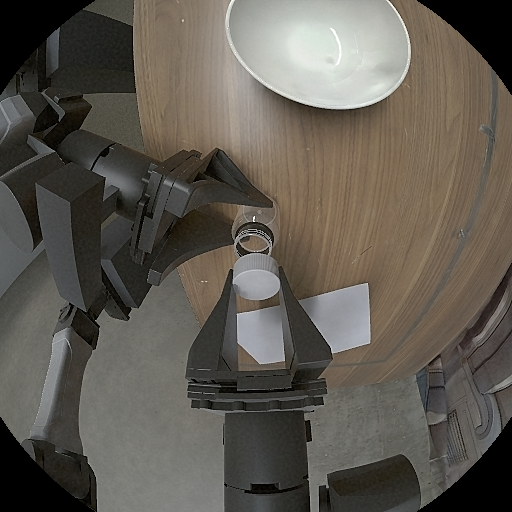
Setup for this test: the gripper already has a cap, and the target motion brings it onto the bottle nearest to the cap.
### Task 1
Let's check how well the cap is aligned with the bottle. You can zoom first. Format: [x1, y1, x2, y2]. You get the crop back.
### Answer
[230, 200, 330, 300]
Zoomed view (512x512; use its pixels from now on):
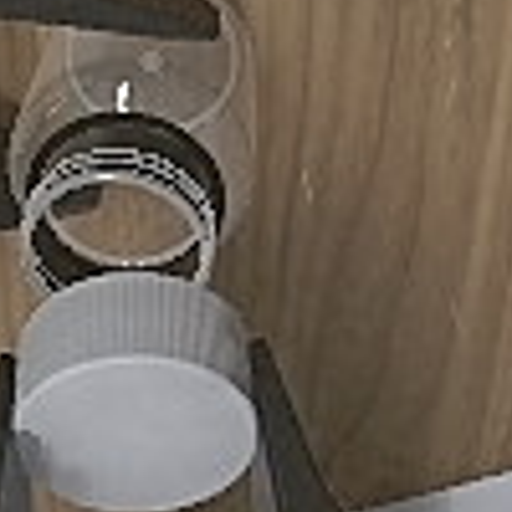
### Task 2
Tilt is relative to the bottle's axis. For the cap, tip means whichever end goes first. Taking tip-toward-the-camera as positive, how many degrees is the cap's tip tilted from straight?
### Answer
5 degrees
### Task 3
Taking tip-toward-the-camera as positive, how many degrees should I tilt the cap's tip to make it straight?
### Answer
-5 degrees
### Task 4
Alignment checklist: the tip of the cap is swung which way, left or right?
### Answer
left
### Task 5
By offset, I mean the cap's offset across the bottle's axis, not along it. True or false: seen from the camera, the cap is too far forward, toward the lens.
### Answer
False
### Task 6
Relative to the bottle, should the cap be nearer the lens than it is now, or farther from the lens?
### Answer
Nearer
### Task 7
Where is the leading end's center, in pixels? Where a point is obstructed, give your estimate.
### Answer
(129, 353)
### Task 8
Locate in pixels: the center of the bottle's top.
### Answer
(114, 256)
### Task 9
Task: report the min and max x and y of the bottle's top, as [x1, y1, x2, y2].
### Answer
[17, 171, 212, 331]
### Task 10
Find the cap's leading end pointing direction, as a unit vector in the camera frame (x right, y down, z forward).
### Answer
[-0.01, -0.68, 0.74]
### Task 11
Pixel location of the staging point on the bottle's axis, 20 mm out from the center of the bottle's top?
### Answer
(99, 331)
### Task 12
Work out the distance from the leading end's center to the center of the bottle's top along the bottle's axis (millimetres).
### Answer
17.3 mm
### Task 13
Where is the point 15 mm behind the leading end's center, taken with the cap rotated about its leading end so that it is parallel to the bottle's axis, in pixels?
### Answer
(119, 418)
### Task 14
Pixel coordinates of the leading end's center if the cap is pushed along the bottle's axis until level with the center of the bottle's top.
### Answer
(139, 287)
